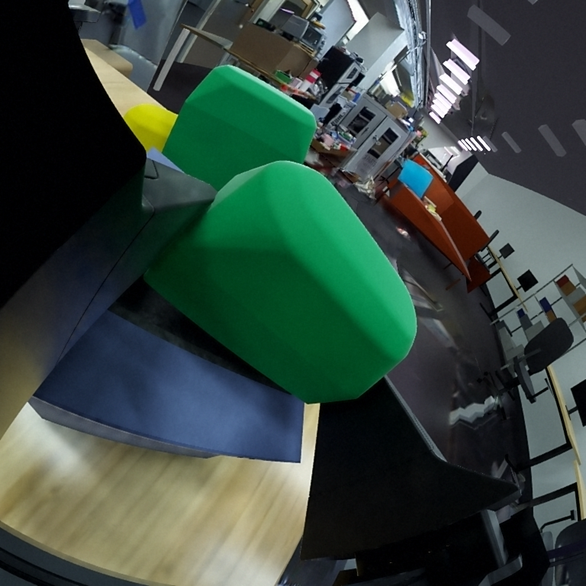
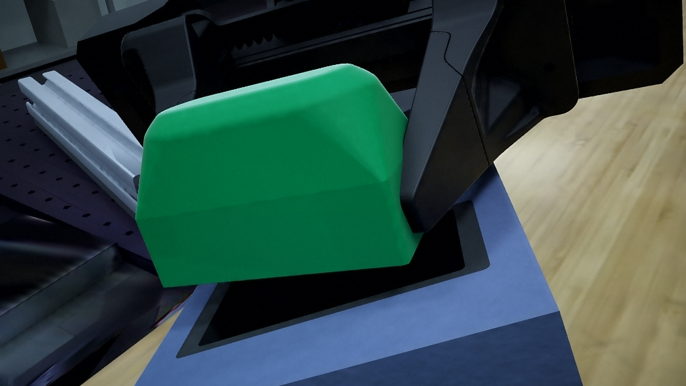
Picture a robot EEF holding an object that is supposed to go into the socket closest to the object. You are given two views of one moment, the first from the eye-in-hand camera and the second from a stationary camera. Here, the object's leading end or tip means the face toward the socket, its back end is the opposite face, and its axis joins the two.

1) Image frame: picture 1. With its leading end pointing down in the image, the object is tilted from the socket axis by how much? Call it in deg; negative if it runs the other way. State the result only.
3
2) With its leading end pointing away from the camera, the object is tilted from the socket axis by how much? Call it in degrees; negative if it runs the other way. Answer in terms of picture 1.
5
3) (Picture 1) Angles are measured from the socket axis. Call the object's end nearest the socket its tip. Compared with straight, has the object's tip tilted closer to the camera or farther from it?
Farther from the camera.
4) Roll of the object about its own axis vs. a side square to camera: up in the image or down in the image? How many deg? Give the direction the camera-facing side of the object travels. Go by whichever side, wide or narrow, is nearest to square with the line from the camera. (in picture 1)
Down, 34 degrees
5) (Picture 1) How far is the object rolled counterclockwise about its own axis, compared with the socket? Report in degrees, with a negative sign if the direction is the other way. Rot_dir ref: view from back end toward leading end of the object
-13
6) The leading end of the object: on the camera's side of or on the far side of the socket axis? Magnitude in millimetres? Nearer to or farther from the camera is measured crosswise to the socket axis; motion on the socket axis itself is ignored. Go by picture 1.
Far side, 2.5 mm
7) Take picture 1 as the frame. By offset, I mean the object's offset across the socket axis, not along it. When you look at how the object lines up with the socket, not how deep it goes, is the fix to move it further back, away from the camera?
No
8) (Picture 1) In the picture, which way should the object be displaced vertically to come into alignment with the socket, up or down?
Up
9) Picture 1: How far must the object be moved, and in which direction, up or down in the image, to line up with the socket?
4.8 mm up
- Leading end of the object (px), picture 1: (255,311)
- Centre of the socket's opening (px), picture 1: (224,306)
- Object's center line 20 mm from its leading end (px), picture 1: (304,289)
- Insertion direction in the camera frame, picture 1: [-0.79, 0.30, 0.53]
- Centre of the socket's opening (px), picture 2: (332,274)
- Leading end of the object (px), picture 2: (300,245)
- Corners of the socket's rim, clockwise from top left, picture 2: (233,278), (453,208), (465,268), (196,347)
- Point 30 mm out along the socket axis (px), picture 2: (284,166)
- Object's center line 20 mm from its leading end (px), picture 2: (276,171)
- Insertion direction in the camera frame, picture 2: [0.37, 0.88, 0.31]
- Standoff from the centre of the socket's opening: 9.1 mm
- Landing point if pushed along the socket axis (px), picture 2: (314,276)
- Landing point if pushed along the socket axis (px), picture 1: (234,318)
